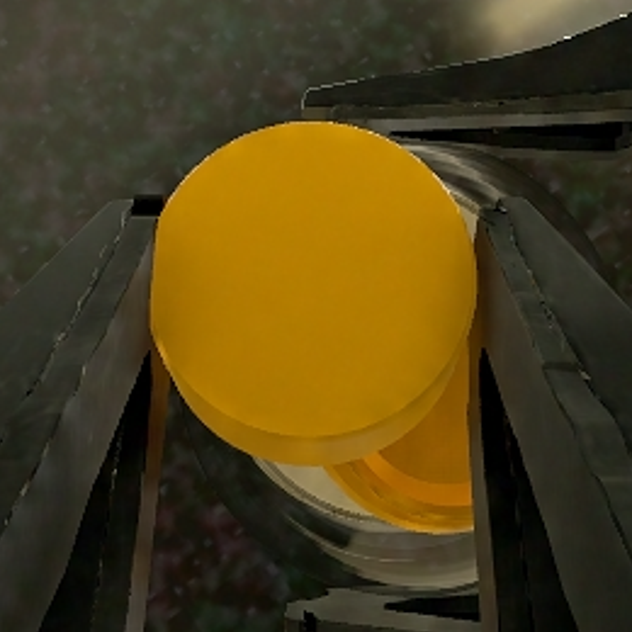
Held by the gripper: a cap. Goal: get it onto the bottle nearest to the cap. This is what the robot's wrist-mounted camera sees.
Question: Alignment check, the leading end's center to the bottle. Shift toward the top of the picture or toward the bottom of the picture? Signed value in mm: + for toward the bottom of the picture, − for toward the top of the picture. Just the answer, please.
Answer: +7.9

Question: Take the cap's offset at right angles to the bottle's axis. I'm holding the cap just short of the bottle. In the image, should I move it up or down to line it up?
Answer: down

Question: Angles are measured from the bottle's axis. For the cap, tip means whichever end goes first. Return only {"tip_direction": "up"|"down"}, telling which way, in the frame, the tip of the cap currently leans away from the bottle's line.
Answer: {"tip_direction": "down"}

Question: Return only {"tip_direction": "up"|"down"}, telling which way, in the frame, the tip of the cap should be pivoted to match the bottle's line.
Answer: {"tip_direction": "up"}

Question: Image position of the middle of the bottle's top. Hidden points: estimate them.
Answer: (452, 389)

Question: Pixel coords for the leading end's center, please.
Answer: (312, 307)

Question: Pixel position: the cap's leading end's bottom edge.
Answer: (311, 467)

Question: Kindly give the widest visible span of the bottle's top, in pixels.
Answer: 262 px

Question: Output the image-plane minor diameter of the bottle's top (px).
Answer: 248 px

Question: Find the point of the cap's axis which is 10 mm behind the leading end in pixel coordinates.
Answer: (311, 277)

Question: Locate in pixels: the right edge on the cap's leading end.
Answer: (464, 307)

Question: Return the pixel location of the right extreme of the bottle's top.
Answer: (578, 389)

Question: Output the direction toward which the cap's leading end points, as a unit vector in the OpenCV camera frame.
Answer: [-0.02, 0.45, 0.89]

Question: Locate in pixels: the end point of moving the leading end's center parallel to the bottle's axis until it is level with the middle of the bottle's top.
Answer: (313, 308)

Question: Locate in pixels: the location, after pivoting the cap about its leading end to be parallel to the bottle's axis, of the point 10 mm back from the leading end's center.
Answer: (310, 306)
